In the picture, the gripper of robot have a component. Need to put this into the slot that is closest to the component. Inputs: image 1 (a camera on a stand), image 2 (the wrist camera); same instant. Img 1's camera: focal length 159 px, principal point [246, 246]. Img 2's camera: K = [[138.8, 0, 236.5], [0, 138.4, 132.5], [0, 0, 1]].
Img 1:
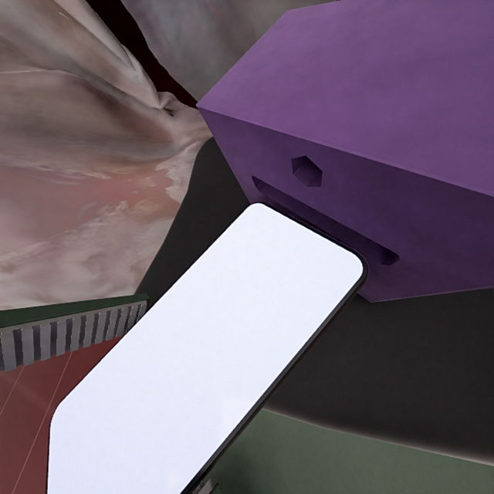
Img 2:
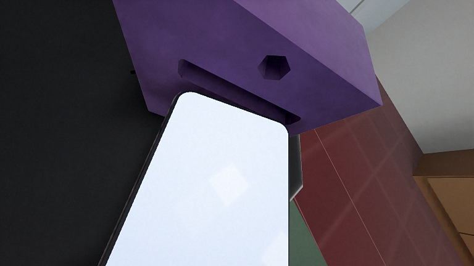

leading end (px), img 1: [304, 224]
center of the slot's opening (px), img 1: [307, 213]
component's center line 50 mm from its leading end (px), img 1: [237, 298]
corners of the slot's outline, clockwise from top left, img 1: [250, 174], [404, 257], [386, 267], [257, 190]
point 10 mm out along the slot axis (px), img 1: [292, 228]
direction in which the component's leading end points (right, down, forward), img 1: [0.68, -0.73, 0.08]
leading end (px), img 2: [239, 108]
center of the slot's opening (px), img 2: [245, 99]
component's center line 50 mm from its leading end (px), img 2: [222, 198]
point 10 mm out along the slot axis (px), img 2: [241, 113]
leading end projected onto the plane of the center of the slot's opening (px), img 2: [239, 105]
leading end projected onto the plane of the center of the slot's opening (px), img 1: [307, 221]
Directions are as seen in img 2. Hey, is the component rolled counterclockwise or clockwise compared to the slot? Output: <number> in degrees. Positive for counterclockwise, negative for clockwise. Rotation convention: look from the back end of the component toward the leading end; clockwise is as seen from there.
5
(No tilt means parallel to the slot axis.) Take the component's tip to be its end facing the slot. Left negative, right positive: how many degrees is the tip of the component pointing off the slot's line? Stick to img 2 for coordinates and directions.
-2°
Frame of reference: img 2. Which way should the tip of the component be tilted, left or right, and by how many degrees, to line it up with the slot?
Right, 2 degrees
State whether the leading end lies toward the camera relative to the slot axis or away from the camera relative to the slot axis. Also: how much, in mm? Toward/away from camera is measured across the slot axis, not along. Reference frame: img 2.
away, 6.9 mm
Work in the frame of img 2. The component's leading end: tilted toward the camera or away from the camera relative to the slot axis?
away
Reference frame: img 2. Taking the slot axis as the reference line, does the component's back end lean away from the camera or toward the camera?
toward
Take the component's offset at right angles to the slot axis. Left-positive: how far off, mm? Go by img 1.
-2.8 mm
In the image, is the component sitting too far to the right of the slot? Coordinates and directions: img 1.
Yes
